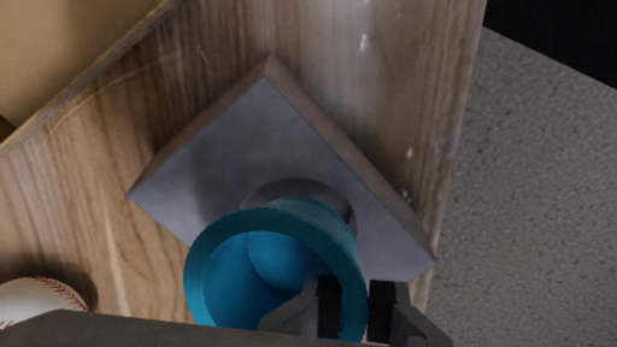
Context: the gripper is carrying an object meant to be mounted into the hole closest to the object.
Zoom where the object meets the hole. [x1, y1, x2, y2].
[170, 87, 430, 347]
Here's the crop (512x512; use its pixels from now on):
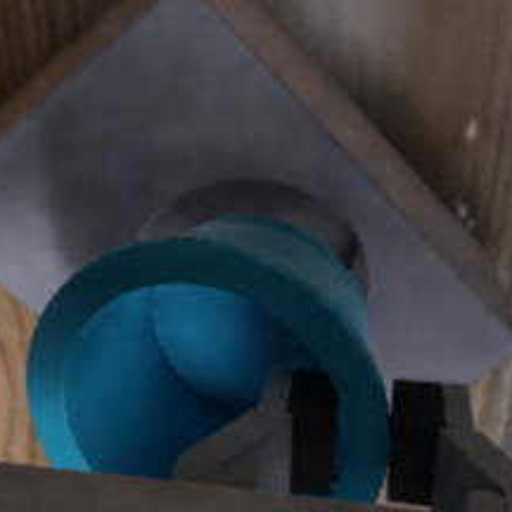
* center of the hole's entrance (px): [247, 285]
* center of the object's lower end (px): [255, 320]
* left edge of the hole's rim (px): [125, 282]
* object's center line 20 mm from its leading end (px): [231, 362]
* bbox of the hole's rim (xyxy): [125, 178, 368, 379]
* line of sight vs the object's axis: 31.7 degrees
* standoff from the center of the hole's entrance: 21.8 mm
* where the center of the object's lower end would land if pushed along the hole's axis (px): [256, 269]
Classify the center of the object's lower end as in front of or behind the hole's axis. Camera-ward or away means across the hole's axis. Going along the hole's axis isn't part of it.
in front
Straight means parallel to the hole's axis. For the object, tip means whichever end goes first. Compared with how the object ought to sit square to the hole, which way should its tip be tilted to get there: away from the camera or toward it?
Toward it
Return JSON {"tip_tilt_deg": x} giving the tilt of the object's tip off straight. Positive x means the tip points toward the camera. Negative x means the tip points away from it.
{"tip_tilt_deg": -9.0}
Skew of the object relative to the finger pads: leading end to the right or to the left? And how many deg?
6.7 degrees right
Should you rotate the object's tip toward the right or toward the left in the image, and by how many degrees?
Toward the left, 15.0°
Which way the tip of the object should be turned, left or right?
It should be turned to the left.
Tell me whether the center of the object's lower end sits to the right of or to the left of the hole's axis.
right
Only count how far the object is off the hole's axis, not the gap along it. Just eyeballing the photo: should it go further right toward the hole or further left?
It should go further left.
